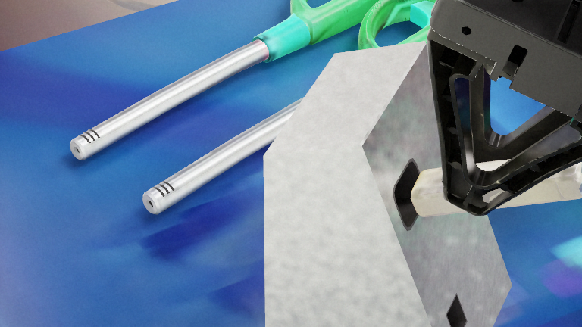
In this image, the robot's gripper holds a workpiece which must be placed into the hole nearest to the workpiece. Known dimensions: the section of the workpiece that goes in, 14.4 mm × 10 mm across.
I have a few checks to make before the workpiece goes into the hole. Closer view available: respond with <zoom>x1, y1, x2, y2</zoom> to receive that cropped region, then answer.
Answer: <zoom>340, 120, 480, 260</zoom>
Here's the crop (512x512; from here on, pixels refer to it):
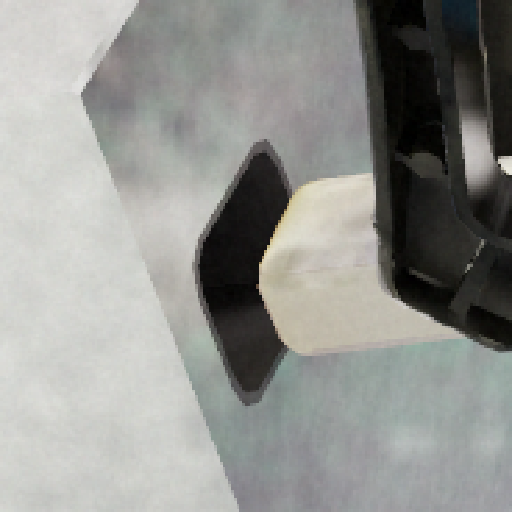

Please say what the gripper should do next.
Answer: Twist the workpiece 3.5° clockwise, as seen from its rear end. Then slide it straight in.

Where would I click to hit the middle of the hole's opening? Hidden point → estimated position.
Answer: (256, 272)

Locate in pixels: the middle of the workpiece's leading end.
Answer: (287, 271)

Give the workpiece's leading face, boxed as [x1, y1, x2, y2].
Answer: [243, 176, 330, 366]

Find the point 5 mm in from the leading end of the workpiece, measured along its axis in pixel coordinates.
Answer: (340, 264)

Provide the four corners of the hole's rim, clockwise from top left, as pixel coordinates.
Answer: (265, 135), (319, 280), (247, 410), (191, 263)

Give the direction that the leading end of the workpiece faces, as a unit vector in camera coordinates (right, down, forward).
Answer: [-0.86, 0.12, 0.49]

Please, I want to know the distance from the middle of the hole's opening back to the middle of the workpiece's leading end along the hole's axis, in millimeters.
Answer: 2.8

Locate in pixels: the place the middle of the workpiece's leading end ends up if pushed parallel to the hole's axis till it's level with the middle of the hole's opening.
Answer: (257, 273)
